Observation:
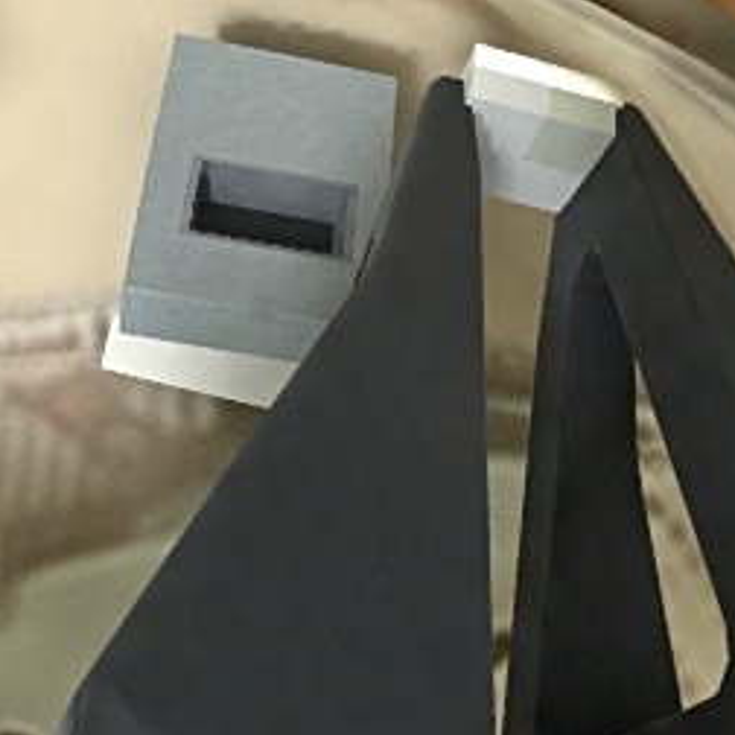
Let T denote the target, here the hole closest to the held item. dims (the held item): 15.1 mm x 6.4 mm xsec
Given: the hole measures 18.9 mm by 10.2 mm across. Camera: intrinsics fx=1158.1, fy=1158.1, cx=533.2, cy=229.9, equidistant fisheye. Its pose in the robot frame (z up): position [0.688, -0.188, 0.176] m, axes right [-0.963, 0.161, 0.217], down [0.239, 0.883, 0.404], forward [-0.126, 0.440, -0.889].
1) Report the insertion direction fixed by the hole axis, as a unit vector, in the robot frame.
[0.35, 0.73, -0.58]
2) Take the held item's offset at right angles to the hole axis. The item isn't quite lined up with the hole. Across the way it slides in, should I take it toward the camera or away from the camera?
away
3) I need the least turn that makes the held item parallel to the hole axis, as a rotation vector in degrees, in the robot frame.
[2, -2, -1]
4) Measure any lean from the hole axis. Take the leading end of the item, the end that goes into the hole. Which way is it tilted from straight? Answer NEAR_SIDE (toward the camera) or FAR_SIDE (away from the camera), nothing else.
FAR_SIDE
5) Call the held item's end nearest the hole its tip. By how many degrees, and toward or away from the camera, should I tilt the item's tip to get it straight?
3 degrees, toward the camera.
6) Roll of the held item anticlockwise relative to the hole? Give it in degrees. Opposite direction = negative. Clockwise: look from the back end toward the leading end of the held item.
-4
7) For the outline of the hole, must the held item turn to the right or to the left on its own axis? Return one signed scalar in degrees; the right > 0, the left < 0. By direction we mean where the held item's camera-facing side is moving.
4
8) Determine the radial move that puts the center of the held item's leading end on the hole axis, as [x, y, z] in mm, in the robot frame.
[16.7, -12.7, -5.9]
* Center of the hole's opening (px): (271, 208)
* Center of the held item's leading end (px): (500, 171)
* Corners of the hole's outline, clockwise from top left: (201, 159), (349, 187), (343, 257), (189, 230)
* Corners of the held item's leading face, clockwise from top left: (434, 129), (569, 164), (565, 214), (426, 179)
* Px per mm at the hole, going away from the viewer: 6.9
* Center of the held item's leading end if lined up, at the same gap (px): (312, 79)
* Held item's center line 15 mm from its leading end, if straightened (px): (552, 86)
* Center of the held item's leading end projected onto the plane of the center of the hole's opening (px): (430, 286)
